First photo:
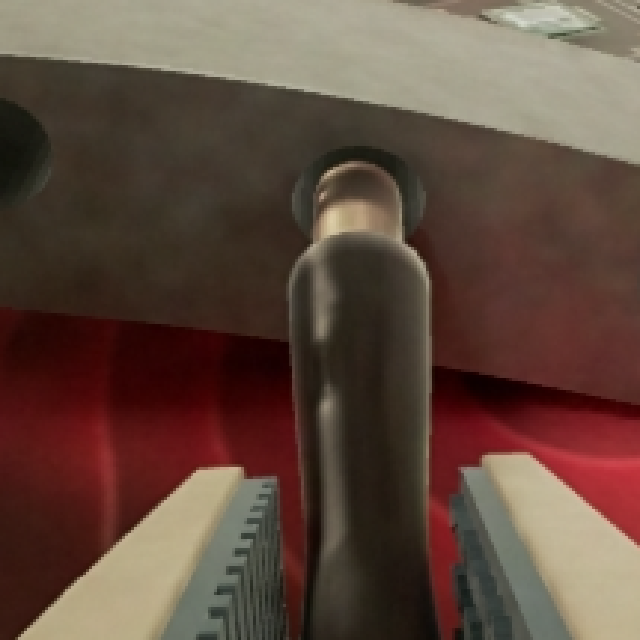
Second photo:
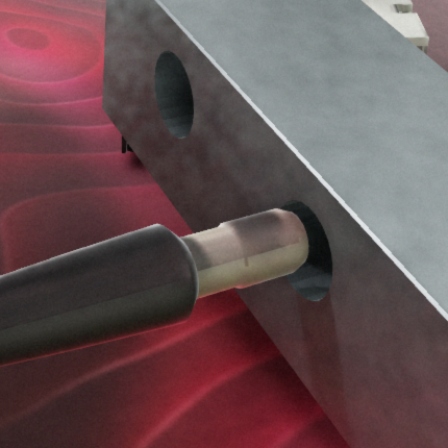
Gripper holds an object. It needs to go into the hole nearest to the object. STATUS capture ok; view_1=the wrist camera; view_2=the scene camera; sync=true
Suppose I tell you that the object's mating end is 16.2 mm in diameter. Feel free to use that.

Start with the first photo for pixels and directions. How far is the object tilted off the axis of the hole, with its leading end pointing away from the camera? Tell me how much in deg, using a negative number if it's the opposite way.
0
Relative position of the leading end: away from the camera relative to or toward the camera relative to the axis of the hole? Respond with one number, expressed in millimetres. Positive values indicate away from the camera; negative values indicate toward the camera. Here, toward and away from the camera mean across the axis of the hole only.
-2.9
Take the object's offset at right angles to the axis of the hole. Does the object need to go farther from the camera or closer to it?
Farther from the camera, by 2.9 mm.
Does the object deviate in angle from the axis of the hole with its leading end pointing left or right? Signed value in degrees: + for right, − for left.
0
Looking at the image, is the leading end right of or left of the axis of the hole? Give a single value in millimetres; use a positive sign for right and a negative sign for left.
-0.2
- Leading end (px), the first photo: (356, 191)
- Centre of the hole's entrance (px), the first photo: (358, 203)
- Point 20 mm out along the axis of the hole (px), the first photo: (358, 284)
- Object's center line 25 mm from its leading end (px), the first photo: (357, 296)
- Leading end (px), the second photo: (293, 238)
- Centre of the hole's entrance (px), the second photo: (302, 250)
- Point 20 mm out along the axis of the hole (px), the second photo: (198, 280)
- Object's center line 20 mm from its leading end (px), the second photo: (188, 267)
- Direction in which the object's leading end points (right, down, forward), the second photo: [0.88, -0.25, 0.41]
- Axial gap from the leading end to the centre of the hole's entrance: 1.9 mm
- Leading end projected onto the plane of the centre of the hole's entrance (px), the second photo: (303, 235)
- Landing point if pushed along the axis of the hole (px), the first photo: (356, 184)
